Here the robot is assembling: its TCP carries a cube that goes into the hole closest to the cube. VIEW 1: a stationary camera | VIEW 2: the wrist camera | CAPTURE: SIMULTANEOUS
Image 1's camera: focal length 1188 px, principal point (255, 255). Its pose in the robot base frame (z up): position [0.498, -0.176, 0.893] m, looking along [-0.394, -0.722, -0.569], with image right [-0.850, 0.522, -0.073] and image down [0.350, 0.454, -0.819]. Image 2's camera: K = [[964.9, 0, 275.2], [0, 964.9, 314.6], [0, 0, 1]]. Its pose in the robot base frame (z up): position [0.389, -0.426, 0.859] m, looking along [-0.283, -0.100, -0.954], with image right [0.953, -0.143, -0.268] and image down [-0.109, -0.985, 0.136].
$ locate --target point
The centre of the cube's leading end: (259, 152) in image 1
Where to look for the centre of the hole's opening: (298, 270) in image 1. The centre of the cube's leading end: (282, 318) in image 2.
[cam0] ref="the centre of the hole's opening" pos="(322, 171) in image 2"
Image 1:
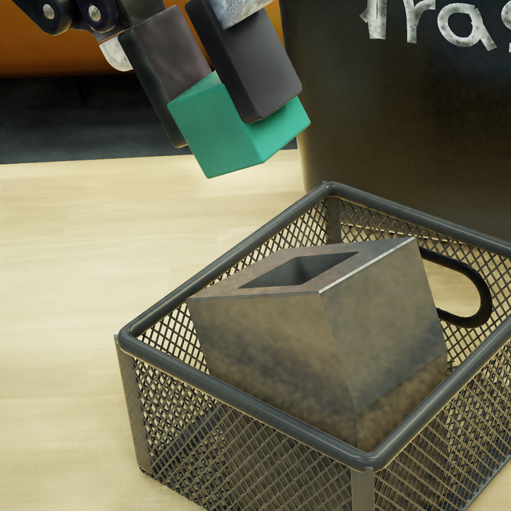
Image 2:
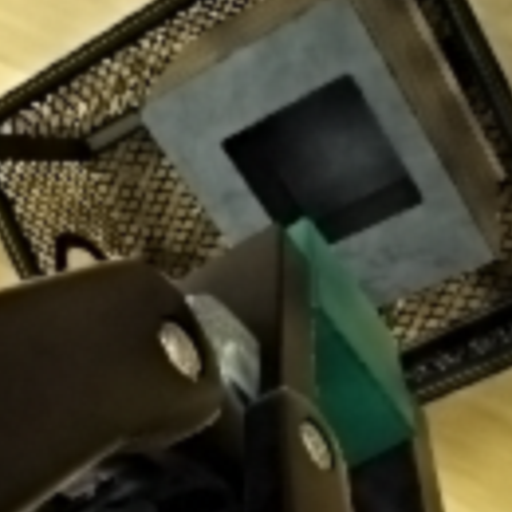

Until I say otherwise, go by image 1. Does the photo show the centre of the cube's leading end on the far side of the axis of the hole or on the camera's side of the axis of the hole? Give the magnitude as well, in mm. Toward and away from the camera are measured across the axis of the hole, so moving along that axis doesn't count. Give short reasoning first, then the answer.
Image 1: leading end at (259, 152), hole at (298, 270)
Image 2: leading end at (282, 318), hole at (322, 171)
Let g be the gap along the axis, d the offset away from image 1's camera, and s the offset to the right in image 1
s ≈ -0.7 mm
In image 1 it looks 36.5 mm out along the axis: 0.98 g + 0.22 d = 36.5
In image 2 it looks 22.8 mm out along the axis: 0.45 g + 0.89 d + 0.06 s = 22.8
Solving: g = 35.5 mm, d = 7.7 mm
=> Far side, 7.7 mm
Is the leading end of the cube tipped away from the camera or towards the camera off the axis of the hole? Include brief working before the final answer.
If it were straight, the cube would be seen about 83° from end-on
It's seen about 79° from end-on
Its back end leans 83 - 79 = 4° towards the camera, so its leading end points away from the camera
=> Away
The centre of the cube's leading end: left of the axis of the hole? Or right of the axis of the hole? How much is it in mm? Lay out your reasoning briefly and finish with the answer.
Leading end at (259, 152), hole at (298, 270)
Gap along the axis ≈ 35.7 mm
Pushed straight in, it lands at (294, 265)
Its miss has a component of 2.2 px left
Scale that way ≈ 3.36 px/mm
Offset = 2.2 / 3.36 = 0.7 mm
=> Left, 0.7 mm
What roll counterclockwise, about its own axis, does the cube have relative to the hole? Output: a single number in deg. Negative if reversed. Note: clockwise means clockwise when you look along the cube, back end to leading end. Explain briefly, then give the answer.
Across its leading end, its midline runs from (234, 172) to (283, 132)
Matched to the hole, that would run from (233, 172) to (284, 132)
So it's rolled about 1° counterclockwise
=> +1
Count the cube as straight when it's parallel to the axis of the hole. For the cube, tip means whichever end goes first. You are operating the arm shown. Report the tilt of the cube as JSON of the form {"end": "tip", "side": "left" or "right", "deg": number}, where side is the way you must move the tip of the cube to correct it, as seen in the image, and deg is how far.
{"end": "tip", "side": "left", "deg": 11}
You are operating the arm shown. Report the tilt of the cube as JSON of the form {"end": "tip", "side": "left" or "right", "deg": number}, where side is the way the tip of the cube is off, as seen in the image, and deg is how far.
{"end": "tip", "side": "right", "deg": 11}
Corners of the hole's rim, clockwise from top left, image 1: (235, 288), (295, 256), (360, 251), (301, 284)
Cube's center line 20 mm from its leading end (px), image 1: (227, 92)
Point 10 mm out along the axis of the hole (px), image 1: (288, 238)
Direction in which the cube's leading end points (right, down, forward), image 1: [0.47, 0.84, 0.27]
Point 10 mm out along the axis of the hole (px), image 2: (313, 197)
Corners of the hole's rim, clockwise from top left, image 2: (218, 142), (349, 71), (425, 201), (297, 260)
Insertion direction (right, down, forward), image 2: [0.18, -0.55, 0.81]
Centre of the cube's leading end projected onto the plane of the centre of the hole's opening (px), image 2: (316, 209)
